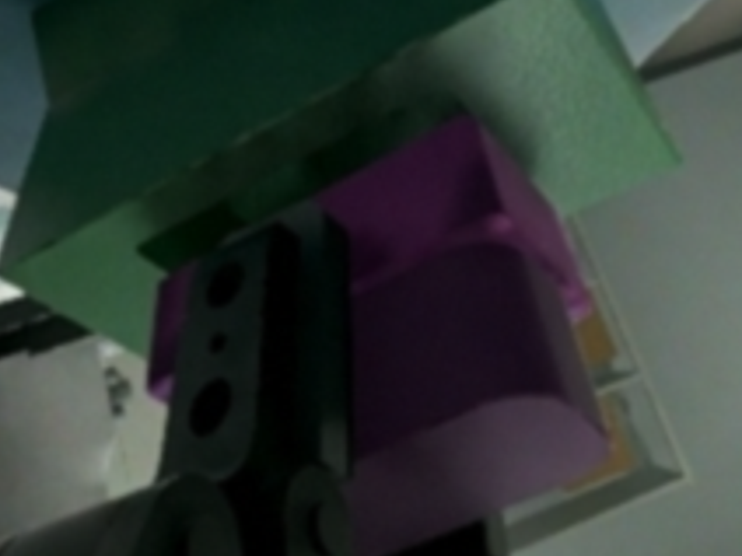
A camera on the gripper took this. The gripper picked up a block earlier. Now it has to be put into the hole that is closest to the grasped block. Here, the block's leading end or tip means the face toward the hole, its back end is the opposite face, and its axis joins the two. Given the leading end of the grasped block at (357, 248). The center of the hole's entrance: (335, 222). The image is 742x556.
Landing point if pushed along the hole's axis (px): (354, 217)
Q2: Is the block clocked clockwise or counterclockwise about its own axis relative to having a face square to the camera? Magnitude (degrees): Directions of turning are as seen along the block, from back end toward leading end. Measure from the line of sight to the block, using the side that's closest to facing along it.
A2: 30.2° counterclockwise
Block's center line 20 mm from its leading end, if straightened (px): (366, 359)
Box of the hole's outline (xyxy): [129, 83, 541, 328]
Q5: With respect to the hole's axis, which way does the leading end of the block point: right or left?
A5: Left
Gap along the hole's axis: 7 mm
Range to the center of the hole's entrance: 14.9 cm
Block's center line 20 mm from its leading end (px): (370, 357)
